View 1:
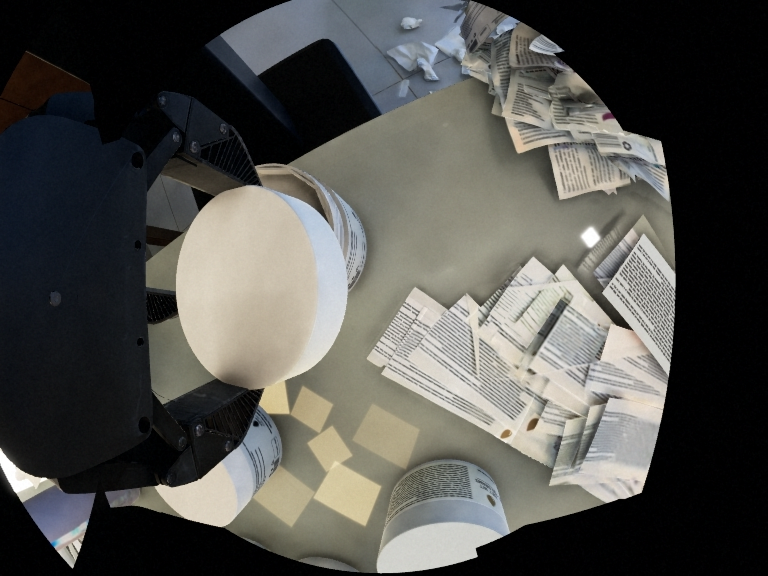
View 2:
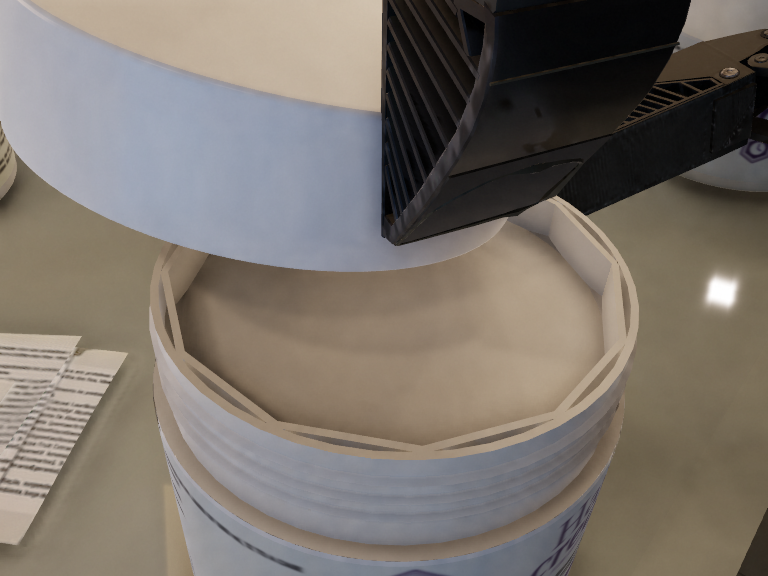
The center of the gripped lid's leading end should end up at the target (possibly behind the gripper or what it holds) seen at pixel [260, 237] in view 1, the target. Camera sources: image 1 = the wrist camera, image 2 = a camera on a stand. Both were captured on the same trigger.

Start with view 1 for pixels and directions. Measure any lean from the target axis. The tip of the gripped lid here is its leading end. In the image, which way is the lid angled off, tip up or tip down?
Tip up
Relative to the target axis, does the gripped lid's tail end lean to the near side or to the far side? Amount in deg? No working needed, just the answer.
Far side, 13 degrees
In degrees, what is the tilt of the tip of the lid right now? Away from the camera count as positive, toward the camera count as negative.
-13°
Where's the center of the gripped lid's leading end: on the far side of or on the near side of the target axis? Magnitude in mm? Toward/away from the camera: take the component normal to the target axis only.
Near side, 17.4 mm
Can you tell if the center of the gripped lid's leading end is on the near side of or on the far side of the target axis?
Near side
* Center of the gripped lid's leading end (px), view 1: (266, 286)
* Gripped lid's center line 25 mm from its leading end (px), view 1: (233, 287)
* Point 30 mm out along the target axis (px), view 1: (234, 230)
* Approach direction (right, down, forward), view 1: [0.13, -0.01, 0.99]
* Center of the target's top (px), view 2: (395, 266)
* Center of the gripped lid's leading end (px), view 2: (276, 131)
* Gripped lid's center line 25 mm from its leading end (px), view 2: (297, 8)
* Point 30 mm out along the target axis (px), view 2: (404, 130)
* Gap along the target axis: 17.5 mm
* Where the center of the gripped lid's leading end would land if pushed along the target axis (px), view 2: (280, 203)
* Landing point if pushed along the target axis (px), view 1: (279, 286)
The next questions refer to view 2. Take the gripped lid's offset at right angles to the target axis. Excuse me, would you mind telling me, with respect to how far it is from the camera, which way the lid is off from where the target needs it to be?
Too far from the camera
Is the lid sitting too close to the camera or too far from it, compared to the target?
Too far
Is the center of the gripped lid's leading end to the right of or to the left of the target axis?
Left
